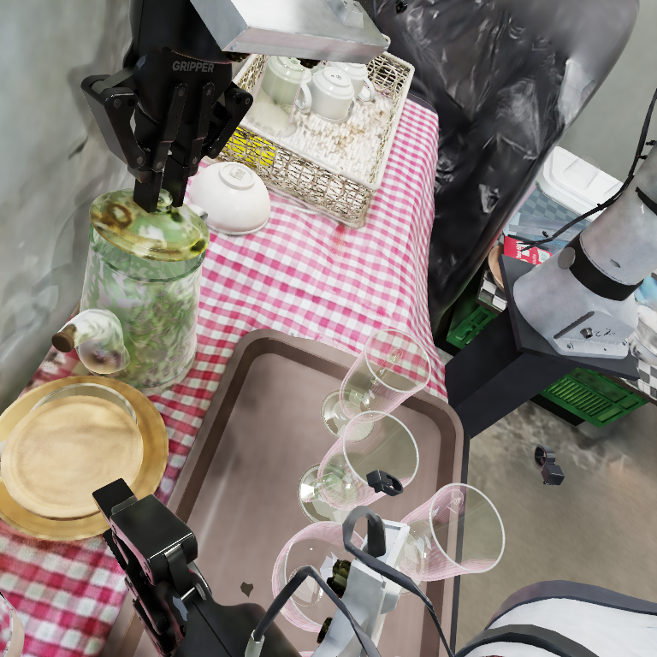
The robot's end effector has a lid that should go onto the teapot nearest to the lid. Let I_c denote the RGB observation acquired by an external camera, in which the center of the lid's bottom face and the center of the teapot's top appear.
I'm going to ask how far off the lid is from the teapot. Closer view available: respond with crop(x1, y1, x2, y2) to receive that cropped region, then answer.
crop(40, 110, 290, 360)
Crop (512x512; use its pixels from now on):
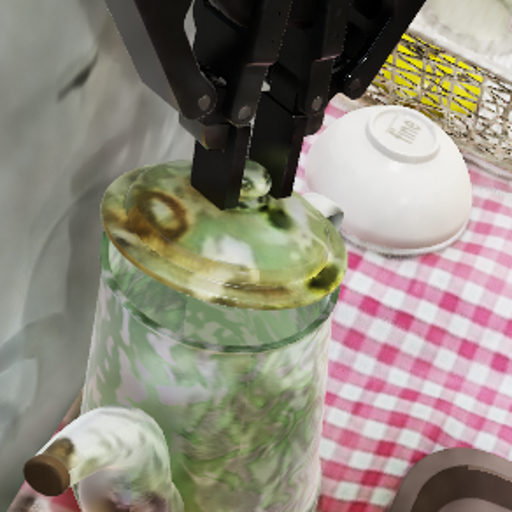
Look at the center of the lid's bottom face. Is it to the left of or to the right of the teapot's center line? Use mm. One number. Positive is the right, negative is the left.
0
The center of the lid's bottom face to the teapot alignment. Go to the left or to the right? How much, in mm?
0 mm
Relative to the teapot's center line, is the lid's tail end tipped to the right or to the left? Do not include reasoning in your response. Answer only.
Right
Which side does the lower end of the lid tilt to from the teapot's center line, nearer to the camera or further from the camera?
Nearer
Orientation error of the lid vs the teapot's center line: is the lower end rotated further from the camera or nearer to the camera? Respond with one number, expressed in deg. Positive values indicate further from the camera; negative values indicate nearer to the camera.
-12
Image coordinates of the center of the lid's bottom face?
(228, 236)
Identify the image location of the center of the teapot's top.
(225, 261)
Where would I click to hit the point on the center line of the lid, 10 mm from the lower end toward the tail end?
(233, 216)
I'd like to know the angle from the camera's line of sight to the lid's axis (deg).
56 deg
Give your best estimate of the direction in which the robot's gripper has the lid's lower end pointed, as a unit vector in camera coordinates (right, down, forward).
[-0.38, 0.70, 0.60]
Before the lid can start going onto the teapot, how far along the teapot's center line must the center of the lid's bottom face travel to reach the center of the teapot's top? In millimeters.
15 mm
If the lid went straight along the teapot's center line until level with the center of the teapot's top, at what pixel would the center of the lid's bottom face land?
(225, 261)
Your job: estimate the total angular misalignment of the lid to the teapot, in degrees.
13 deg
